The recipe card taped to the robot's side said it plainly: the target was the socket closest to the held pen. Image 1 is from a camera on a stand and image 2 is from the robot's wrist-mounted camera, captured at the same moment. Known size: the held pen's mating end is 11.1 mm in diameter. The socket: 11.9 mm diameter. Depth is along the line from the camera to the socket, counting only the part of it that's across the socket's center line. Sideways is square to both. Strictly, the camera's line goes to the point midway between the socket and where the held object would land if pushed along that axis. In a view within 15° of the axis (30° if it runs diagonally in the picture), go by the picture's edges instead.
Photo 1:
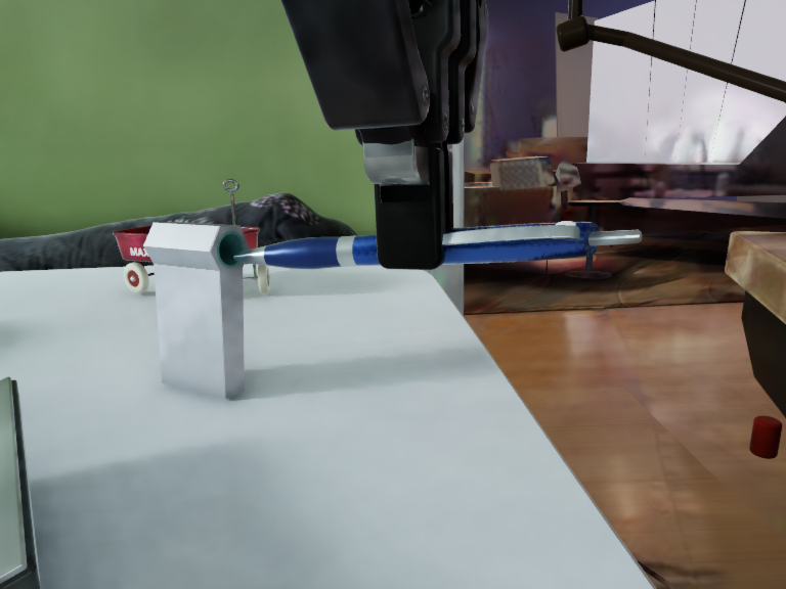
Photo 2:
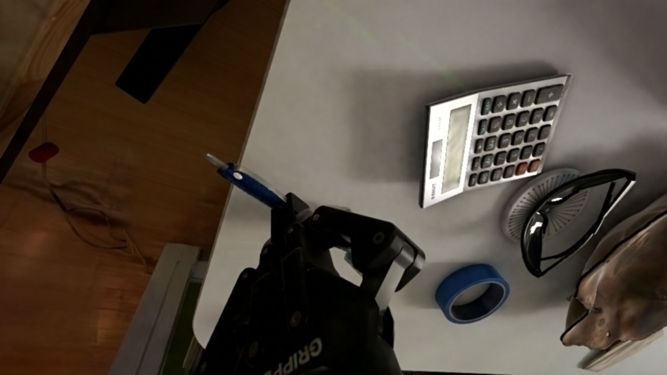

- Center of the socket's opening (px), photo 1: [231, 249]
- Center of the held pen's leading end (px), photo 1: [235, 257]
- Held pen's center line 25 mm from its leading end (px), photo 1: [293, 254]
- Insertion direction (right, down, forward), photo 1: [-0.88, -0.10, 0.47]
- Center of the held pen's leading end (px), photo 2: [351, 251]
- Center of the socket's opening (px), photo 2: [354, 253]
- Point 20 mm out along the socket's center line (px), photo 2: [341, 240]
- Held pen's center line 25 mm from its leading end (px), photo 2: [332, 239]
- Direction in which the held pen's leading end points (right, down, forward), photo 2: [0.64, 0.52, 0.57]
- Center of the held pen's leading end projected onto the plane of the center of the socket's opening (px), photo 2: [351, 251]
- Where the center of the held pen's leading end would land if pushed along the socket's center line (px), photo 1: [234, 257]

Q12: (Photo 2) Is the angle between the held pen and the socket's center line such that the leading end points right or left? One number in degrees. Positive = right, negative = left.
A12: 9.7

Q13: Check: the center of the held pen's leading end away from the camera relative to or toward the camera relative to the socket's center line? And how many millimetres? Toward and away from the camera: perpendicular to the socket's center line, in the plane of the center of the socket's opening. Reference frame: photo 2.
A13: 4 mm away

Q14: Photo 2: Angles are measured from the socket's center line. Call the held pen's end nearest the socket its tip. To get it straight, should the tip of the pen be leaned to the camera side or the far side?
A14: Lean it 2.0° to the camera side.

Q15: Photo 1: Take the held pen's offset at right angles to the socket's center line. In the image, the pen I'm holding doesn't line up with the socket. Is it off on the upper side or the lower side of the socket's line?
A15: lower

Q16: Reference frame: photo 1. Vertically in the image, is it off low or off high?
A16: Low
